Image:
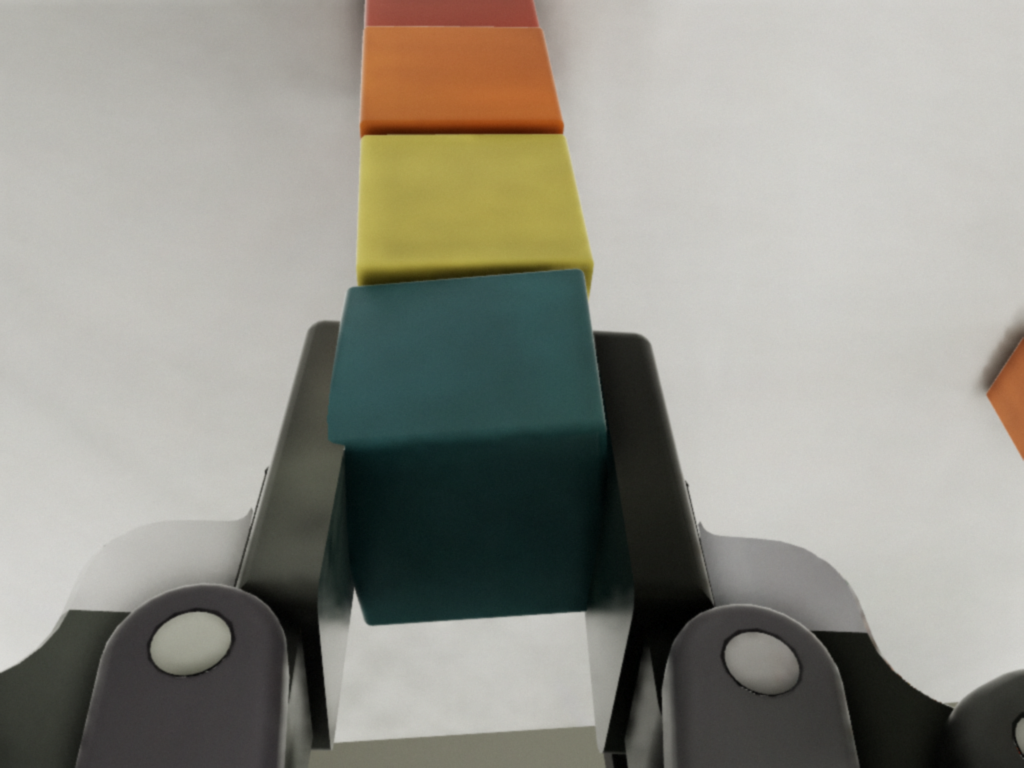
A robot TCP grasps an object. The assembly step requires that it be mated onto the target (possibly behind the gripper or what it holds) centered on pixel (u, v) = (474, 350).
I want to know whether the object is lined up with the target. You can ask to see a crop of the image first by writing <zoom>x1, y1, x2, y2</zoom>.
<zoom>170, 140, 730, 700</zoom>
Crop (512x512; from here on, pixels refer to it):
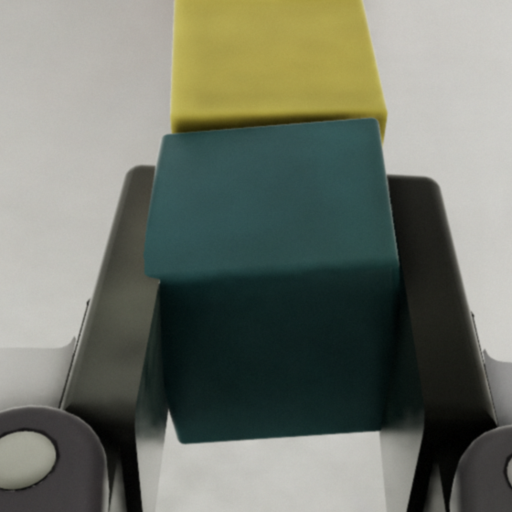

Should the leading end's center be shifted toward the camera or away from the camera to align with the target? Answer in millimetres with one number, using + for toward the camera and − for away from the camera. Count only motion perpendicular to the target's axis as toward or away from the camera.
0.2
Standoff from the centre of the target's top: 2.7 mm
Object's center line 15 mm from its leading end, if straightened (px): [288, 304]

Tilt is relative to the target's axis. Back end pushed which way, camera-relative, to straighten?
Away from the camera.

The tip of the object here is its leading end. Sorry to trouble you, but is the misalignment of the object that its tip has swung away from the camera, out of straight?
Yes
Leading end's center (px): [280, 208]
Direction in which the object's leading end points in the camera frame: [-0.02, -0.63, 0.77]

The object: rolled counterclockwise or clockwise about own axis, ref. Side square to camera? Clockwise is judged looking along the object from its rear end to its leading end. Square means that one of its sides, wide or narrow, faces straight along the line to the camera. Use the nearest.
Counterclockwise
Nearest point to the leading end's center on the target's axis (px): [279, 207]
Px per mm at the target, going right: 7.9

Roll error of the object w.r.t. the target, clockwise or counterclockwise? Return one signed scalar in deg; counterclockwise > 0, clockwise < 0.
7
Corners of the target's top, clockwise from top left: [167, 115], [390, 111], [369, 256], [181, 262]
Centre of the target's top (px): [278, 192]
